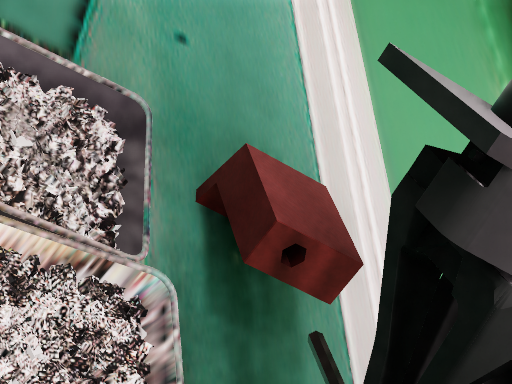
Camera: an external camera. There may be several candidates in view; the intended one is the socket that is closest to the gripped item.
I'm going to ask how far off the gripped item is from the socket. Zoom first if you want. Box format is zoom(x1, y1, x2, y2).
zoom(180, 144, 420, 384)
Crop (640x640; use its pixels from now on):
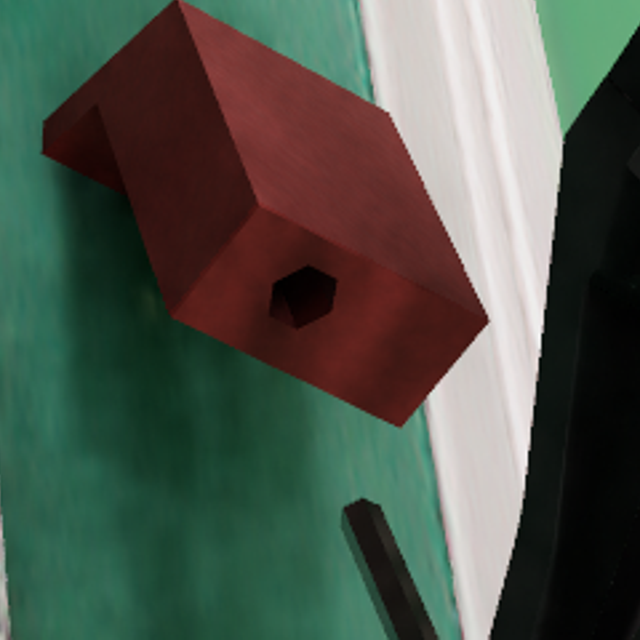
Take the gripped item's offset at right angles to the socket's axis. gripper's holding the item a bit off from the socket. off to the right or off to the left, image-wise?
to the left
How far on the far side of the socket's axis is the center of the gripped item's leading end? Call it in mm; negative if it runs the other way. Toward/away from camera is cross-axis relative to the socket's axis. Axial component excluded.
9.0
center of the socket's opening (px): (302, 297)
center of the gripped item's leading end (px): (359, 515)
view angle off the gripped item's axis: 41°
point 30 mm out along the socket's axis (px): (359, 438)
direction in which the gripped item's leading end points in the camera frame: [-0.22, -0.50, 0.84]
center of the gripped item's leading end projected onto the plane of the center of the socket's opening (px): (299, 358)
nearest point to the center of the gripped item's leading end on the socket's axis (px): (364, 451)
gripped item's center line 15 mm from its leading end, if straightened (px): (391, 595)
